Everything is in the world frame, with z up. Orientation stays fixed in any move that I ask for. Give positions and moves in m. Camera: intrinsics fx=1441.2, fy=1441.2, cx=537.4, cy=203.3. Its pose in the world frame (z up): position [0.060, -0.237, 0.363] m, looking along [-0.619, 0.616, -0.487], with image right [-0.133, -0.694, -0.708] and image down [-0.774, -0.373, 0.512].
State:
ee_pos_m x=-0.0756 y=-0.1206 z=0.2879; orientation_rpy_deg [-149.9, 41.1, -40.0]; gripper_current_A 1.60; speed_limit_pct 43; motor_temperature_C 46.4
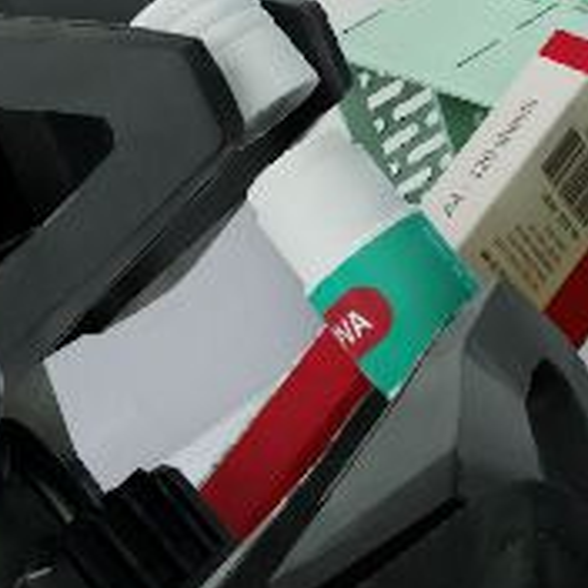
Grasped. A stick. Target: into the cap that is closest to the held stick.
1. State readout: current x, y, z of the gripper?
x=-0.0756 y=-0.1206 z=0.2879
